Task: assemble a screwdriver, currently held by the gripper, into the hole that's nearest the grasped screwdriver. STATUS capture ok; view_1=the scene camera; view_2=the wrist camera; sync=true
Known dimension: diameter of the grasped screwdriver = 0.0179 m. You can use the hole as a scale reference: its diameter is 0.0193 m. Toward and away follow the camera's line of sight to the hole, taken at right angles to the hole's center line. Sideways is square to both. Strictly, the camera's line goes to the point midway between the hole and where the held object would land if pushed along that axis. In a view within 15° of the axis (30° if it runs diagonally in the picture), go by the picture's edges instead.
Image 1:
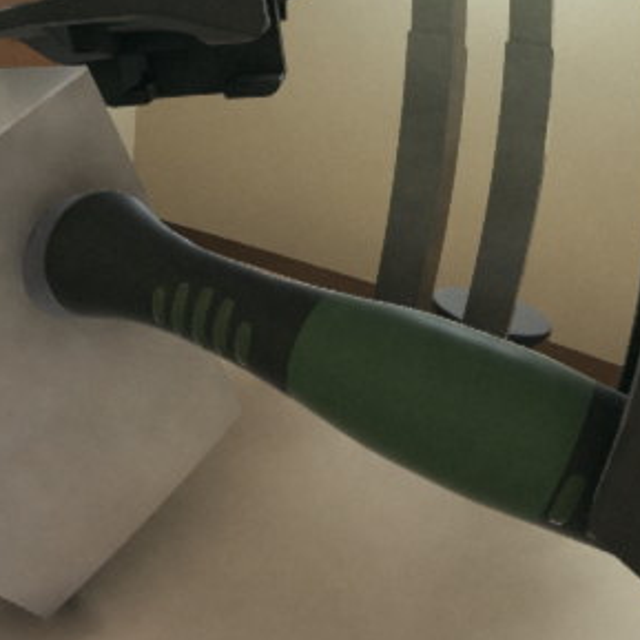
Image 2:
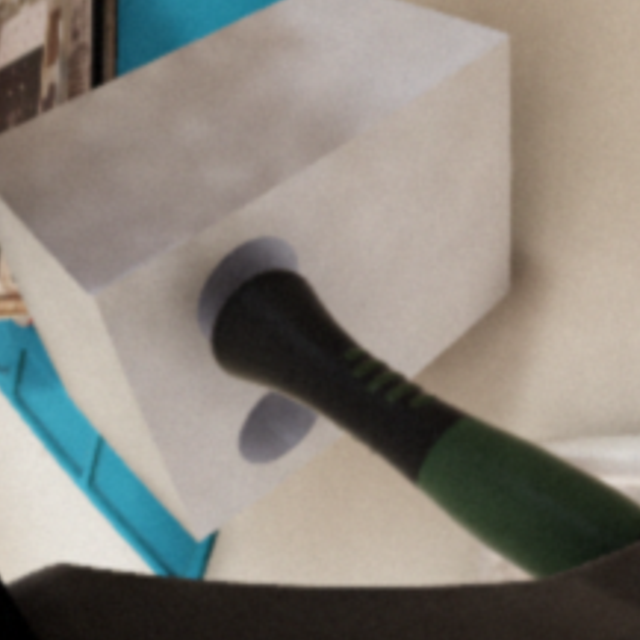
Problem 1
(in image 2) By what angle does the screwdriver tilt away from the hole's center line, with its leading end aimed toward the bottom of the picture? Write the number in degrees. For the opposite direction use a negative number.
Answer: +1
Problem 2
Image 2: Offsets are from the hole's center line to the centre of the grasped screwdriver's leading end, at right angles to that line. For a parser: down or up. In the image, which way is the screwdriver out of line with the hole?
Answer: down
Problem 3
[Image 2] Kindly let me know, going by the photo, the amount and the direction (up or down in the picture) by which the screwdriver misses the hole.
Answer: Down, 2 mm
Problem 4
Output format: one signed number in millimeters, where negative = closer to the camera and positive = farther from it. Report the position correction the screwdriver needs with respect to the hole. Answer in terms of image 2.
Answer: 2
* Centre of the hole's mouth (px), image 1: (78, 258)
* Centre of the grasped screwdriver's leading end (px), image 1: (89, 249)
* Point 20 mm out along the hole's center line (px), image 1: (172, 300)
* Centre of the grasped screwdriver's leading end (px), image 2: (252, 316)
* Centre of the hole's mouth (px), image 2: (250, 293)
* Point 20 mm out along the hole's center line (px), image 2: (341, 360)
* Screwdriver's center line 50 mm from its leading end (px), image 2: (534, 509)
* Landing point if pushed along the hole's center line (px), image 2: (234, 301)
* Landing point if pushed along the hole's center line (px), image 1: (71, 242)
